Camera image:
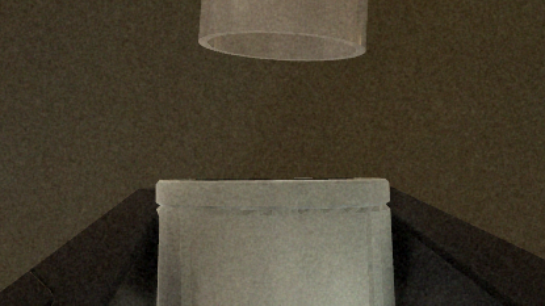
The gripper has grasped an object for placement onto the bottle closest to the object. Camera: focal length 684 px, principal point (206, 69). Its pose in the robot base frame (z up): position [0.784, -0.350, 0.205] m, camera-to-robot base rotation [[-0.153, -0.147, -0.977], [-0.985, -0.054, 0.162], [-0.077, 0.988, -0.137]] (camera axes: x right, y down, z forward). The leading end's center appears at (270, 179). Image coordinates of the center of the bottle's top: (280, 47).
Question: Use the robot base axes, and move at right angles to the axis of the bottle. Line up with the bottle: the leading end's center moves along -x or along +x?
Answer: -x
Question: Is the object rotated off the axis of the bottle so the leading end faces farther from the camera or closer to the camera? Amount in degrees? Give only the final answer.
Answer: 0°
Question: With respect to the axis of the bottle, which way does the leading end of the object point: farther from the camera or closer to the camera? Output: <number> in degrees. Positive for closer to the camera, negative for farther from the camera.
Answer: 0
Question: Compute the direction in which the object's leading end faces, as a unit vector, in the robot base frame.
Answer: [0.00, 0.09, -1.00]
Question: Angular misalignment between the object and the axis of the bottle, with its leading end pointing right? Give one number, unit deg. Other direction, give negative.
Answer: -5
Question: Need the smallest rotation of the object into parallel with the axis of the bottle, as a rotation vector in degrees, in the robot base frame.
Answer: [-5, 0, 0]
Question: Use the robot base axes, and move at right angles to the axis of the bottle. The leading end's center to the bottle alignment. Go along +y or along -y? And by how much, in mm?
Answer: -y, 0.1 mm
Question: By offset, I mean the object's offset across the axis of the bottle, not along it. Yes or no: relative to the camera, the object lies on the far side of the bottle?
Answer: No
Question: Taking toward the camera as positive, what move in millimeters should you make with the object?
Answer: -2.9 mm
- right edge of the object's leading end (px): (387, 178)
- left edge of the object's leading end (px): (157, 180)
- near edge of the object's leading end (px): (270, 180)
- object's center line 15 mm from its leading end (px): (273, 288)
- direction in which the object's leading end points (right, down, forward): [-0.01, -0.99, 0.15]
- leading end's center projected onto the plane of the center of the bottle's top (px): (279, 44)
